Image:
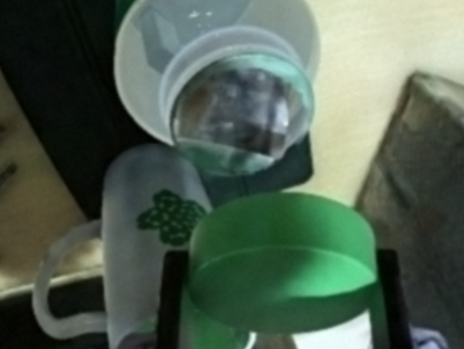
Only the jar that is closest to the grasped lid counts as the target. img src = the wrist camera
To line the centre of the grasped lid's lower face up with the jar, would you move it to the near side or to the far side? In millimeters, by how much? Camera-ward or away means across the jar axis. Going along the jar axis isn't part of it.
31.7 mm to the near side
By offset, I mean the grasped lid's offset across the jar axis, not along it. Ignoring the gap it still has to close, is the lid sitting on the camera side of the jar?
No
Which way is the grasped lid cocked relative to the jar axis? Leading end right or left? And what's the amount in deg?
18° right
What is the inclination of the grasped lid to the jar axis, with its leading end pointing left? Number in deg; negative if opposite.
-18
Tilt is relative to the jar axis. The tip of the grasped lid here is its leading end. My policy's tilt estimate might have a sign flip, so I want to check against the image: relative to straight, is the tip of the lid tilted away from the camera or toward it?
The tip is tilted toward the camera.
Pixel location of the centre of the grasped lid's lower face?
(282, 249)
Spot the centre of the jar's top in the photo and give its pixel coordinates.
(244, 120)
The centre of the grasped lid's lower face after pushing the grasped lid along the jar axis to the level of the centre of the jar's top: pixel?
(258, 189)
